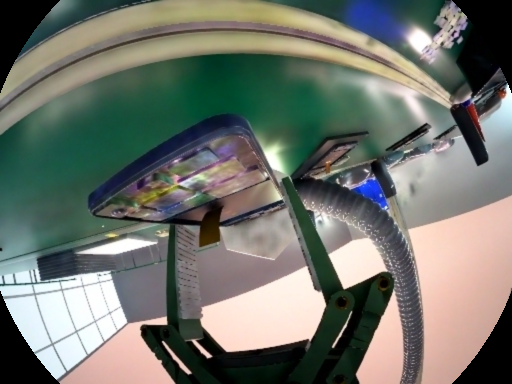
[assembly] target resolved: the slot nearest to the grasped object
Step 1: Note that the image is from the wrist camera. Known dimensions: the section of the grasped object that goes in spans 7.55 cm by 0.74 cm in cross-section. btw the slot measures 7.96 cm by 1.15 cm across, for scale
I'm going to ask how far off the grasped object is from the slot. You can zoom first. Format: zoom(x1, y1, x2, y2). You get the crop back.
zoom(100, 70, 380, 350)
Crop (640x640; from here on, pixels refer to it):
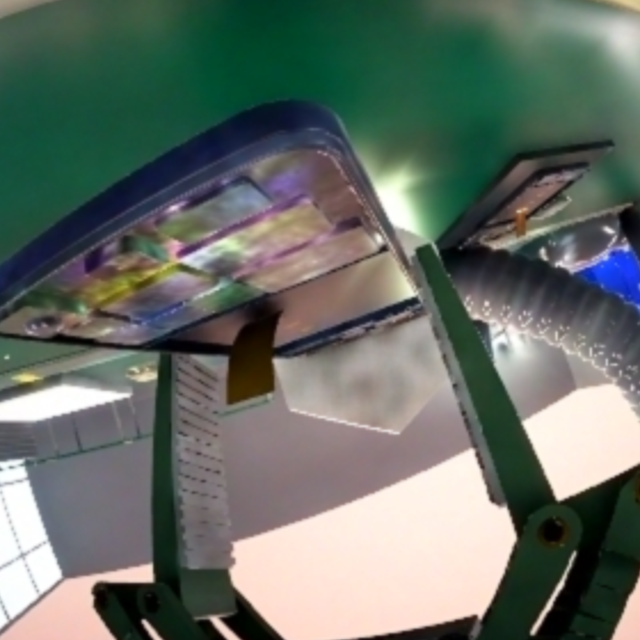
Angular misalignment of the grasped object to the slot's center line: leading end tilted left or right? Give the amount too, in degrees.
Right, 6°
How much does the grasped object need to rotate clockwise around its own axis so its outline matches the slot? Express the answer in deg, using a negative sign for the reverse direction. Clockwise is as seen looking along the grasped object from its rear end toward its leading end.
0
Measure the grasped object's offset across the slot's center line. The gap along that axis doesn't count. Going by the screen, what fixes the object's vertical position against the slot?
Bring it higher
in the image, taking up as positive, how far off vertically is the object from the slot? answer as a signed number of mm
-3 mm
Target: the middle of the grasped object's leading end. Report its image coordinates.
(354, 328)
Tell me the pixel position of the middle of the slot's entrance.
(362, 327)
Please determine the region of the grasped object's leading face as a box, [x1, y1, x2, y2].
[292, 298, 421, 357]
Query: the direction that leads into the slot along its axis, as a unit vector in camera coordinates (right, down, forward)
[0.12, 0.19, 0.97]
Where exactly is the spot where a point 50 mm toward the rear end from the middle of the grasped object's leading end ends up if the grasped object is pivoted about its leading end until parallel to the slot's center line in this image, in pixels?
(338, 318)
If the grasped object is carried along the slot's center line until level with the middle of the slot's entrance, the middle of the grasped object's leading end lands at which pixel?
(359, 331)
